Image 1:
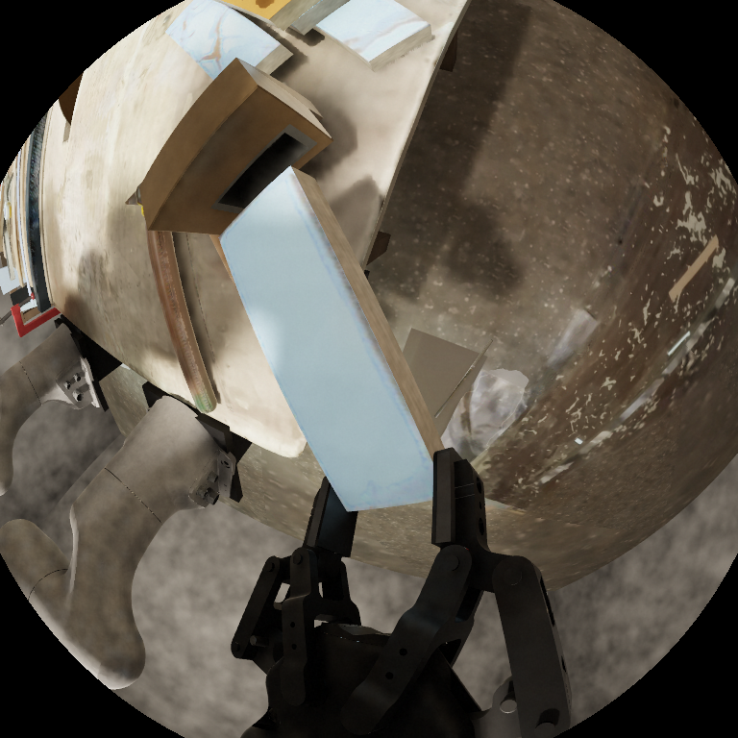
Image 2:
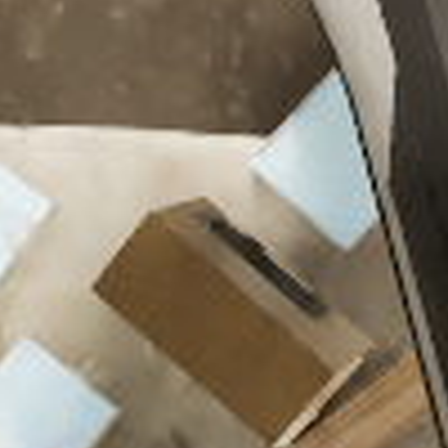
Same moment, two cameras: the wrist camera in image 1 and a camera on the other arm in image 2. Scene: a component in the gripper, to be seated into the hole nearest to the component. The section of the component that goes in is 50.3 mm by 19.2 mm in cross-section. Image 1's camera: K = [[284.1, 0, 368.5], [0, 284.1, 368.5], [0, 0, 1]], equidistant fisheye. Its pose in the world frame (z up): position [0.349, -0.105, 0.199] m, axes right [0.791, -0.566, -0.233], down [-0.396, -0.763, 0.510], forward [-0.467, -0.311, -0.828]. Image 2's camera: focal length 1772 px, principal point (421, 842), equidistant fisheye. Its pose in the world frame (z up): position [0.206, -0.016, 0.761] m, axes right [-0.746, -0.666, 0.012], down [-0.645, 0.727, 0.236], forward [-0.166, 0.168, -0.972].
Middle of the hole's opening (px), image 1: (262, 174)
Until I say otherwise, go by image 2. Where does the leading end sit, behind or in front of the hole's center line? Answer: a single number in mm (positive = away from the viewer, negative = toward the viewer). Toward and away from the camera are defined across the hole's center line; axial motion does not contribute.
-15.1
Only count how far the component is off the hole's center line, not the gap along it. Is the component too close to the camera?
Yes.
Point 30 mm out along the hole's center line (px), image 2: (309, 206)
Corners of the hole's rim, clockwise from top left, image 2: (201, 221), (220, 215), (320, 303), (305, 311)
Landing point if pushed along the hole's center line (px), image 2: (249, 266)
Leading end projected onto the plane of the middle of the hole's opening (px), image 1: (243, 165)
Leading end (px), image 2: (301, 204)
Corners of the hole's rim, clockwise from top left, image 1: (284, 132), (310, 148), (246, 208), (217, 202)
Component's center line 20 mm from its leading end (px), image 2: (336, 166)
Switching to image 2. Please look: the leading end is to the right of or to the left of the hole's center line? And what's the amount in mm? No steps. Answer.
2.9 mm left
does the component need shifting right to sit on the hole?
yes
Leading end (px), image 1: (264, 207)
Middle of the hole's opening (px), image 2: (262, 262)
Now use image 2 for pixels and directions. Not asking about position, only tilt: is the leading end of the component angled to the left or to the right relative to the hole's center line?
Left
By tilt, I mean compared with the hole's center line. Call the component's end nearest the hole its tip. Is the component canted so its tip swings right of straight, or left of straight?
Left
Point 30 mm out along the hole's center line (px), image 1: (282, 210)
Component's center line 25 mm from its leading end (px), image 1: (282, 248)
